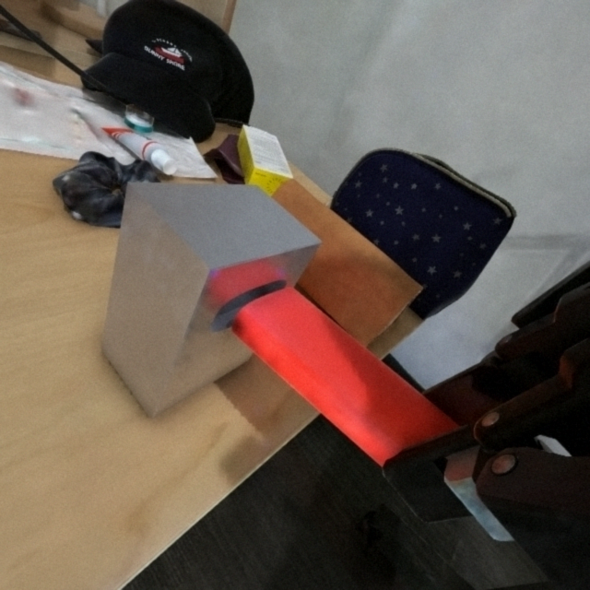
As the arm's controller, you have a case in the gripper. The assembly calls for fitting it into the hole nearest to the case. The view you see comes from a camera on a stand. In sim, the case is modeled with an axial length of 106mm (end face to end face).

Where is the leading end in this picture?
(265, 308)

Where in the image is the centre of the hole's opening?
(252, 304)

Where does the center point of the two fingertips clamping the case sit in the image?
(421, 449)

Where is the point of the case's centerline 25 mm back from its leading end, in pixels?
(304, 341)

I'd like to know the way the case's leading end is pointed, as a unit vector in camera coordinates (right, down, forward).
[-0.73, -0.58, 0.36]

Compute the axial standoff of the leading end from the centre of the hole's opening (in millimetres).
4.2

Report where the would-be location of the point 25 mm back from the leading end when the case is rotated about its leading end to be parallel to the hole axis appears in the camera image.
(302, 345)

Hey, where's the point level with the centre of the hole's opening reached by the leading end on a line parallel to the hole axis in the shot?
(260, 302)

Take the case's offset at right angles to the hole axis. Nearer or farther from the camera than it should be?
farther

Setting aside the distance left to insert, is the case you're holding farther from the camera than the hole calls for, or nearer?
Farther

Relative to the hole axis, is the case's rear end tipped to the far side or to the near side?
Near side

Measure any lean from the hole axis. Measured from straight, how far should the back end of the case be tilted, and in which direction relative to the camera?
6°, away from the camera

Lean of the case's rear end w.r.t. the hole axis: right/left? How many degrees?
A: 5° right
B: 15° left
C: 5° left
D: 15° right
A
